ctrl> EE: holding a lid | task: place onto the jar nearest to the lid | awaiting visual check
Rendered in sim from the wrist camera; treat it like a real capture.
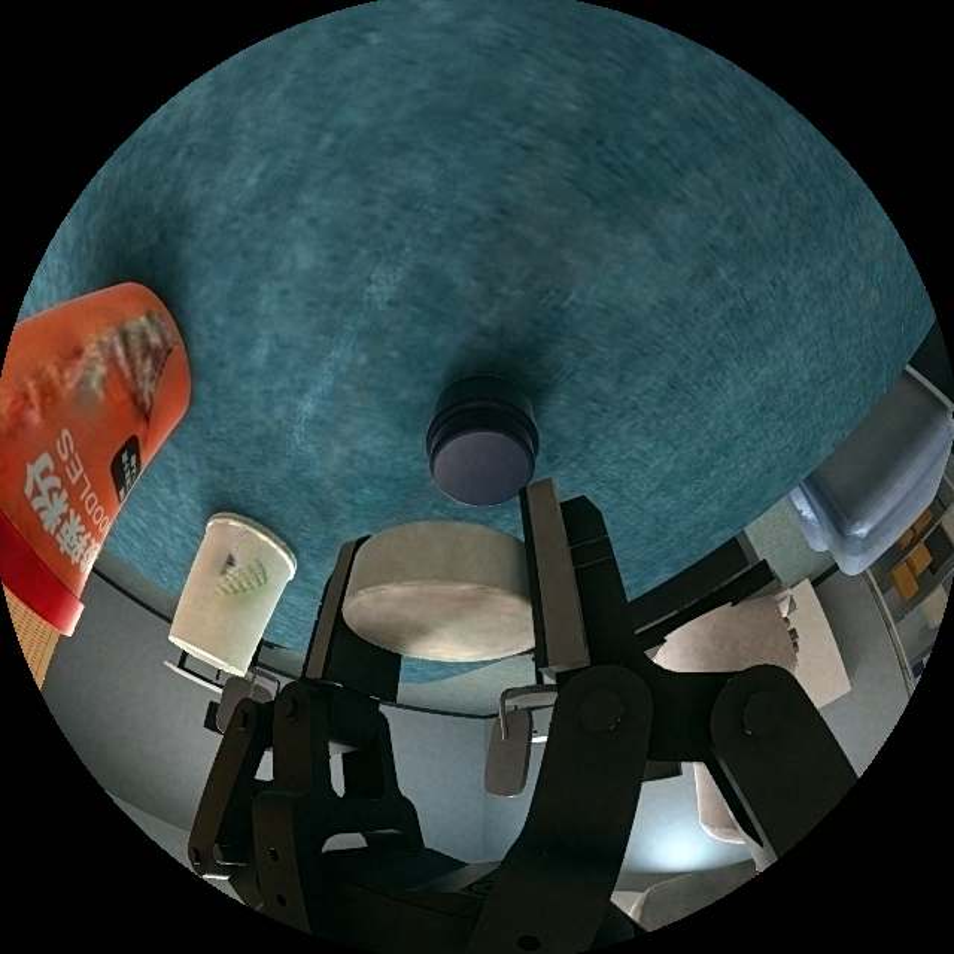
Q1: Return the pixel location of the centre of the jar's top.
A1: (482,472)
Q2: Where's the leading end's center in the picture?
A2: (449,579)
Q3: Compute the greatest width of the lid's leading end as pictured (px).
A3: 190
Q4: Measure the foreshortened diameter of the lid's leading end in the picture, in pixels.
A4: 98
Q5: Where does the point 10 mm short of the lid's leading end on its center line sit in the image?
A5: (446,623)
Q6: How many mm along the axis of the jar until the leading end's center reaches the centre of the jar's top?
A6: 44.7 mm
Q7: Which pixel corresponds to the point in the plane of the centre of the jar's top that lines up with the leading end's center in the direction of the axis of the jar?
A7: (460,449)
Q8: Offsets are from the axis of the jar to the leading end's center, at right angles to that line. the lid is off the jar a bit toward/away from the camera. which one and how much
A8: toward, 9.1 mm
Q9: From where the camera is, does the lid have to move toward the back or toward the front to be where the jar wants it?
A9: back
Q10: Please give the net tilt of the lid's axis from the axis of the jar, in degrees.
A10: 1
